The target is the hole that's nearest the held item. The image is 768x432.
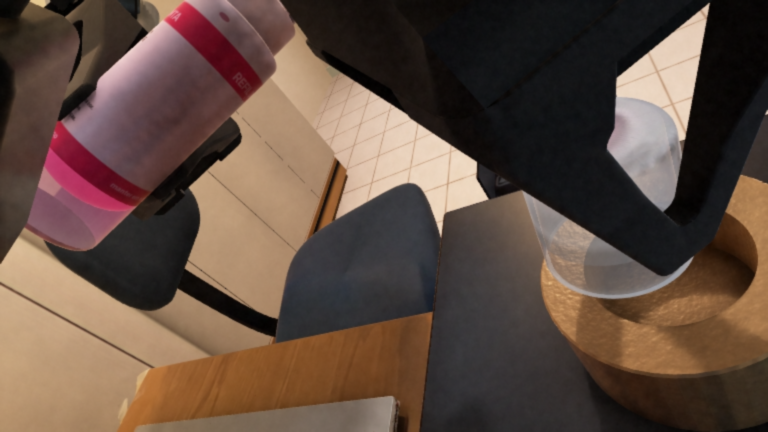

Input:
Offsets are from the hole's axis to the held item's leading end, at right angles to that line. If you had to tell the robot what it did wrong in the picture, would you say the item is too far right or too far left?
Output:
I'd say it's too far left.
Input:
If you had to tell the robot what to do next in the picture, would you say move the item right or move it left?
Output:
I'd say move it right.
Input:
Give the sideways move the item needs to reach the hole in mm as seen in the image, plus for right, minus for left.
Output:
+8.9 mm
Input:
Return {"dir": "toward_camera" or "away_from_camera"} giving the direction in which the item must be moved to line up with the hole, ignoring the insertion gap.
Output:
{"dir": "toward_camera"}
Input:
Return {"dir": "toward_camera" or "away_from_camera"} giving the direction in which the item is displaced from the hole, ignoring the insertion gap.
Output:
{"dir": "away_from_camera"}
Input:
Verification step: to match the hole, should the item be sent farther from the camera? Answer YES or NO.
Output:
NO
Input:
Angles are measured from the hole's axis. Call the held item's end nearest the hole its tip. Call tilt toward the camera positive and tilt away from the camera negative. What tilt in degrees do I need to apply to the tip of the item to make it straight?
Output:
-3°
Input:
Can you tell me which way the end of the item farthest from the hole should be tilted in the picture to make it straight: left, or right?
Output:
Left
